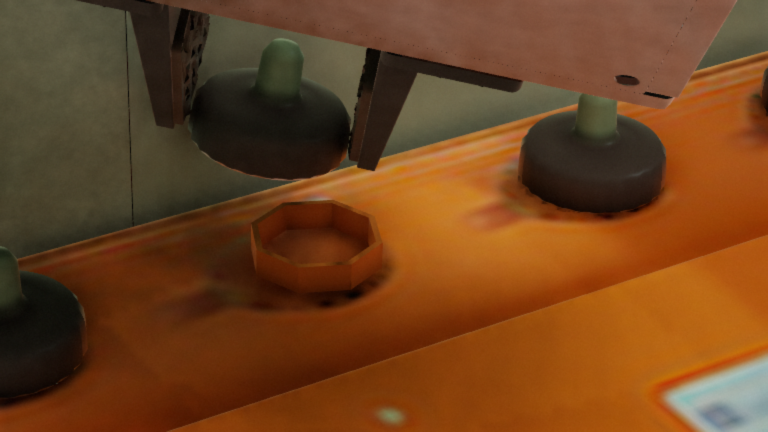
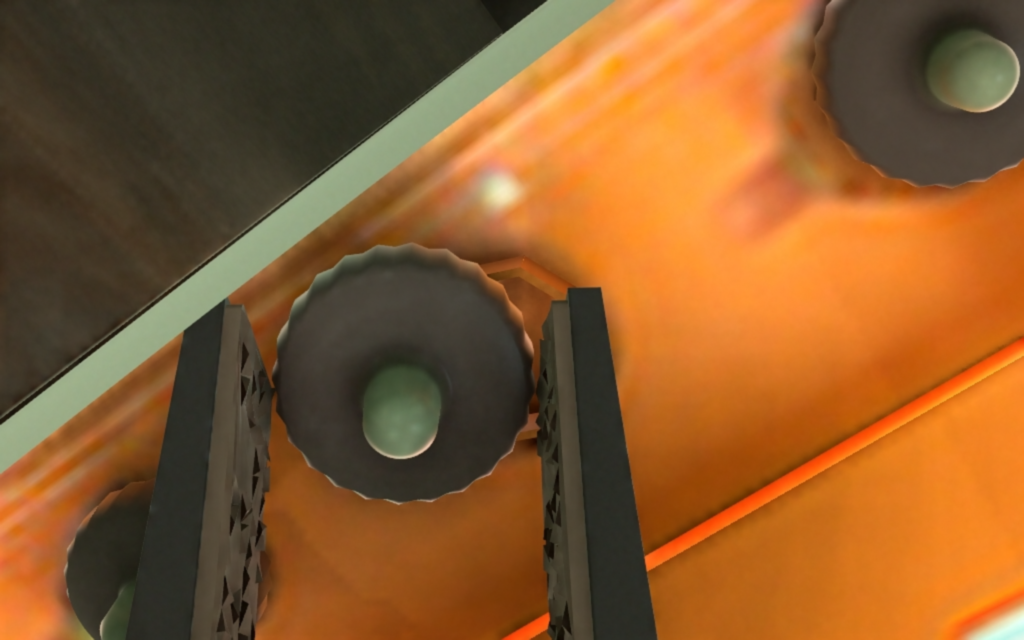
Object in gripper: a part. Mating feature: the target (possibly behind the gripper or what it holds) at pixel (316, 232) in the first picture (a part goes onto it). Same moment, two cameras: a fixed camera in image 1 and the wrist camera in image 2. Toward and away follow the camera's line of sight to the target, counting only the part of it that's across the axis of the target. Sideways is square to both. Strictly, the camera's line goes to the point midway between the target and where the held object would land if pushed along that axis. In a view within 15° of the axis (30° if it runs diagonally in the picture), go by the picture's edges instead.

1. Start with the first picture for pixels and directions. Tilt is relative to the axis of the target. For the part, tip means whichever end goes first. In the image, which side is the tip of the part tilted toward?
Left

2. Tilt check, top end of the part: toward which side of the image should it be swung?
Left

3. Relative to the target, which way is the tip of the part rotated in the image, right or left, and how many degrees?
Left, 9 degrees

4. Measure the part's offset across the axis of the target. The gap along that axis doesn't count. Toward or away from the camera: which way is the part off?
Away from the camera

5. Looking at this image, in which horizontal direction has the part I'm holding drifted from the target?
To the left.

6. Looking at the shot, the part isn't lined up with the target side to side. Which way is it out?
Left

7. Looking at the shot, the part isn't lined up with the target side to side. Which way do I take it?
Right
